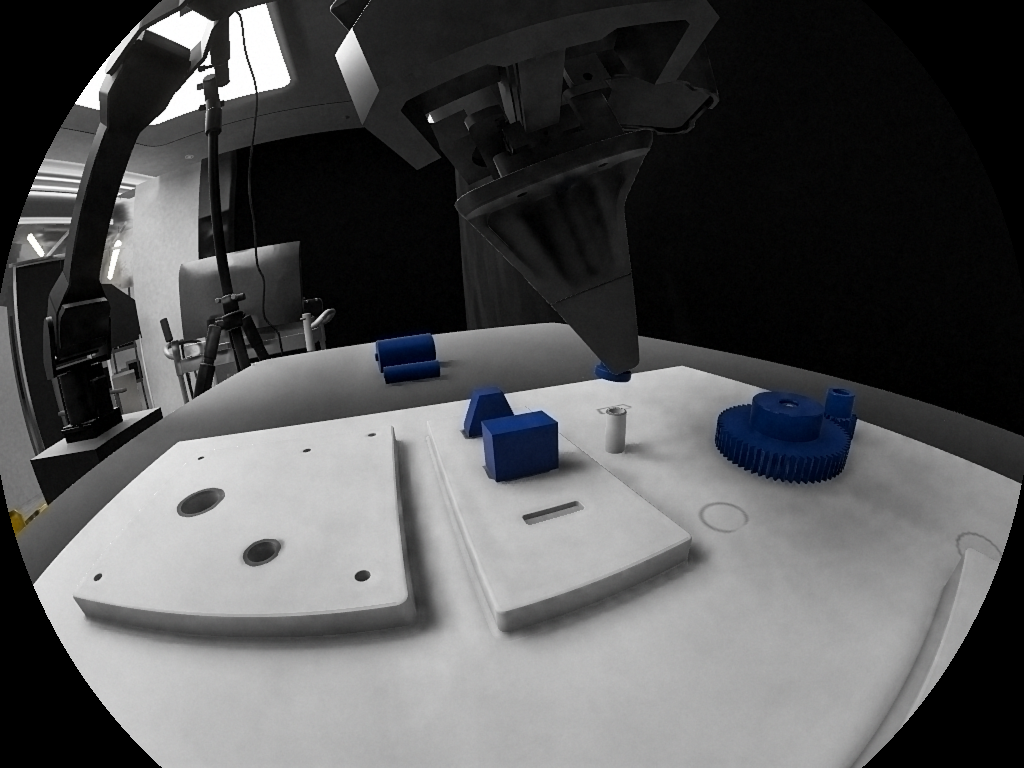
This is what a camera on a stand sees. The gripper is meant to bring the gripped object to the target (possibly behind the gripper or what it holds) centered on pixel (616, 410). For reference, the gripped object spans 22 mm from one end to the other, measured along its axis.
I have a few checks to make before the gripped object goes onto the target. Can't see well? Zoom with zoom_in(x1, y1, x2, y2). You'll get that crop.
zoom_in(570, 340, 670, 440)
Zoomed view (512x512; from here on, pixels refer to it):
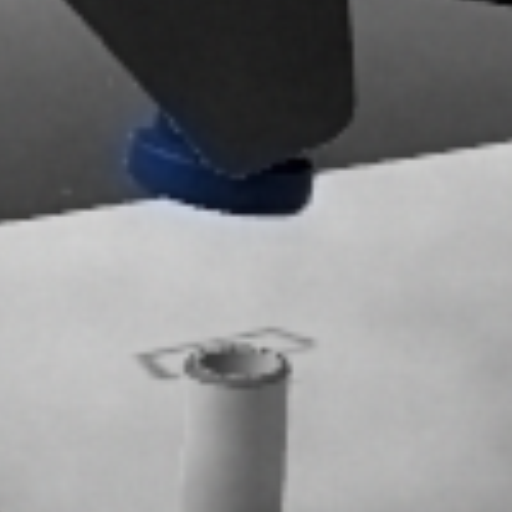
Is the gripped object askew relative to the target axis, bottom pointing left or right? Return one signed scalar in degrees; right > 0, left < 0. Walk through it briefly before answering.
Bottom at (215, 190)
10 mm back along its center line: (239, 62)
If it were straight, that would be at (216, 60)
The difference has a component of 23.4 px right
At about 13.22 px/mm, that's 23.4 / 13.22 = 1.8 mm
Its top leans asin(1.8 / 10) = 10° that way, so its bottom points left
Final answer: -10
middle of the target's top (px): (236, 361)
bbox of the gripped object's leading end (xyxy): [122, 164, 308, 219]
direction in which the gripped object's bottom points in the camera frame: [-0.12, 0.95, 0.28]
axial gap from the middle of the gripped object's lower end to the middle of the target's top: 13.2 mm
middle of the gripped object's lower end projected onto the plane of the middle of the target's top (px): (213, 354)
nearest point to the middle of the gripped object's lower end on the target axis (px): (240, 195)
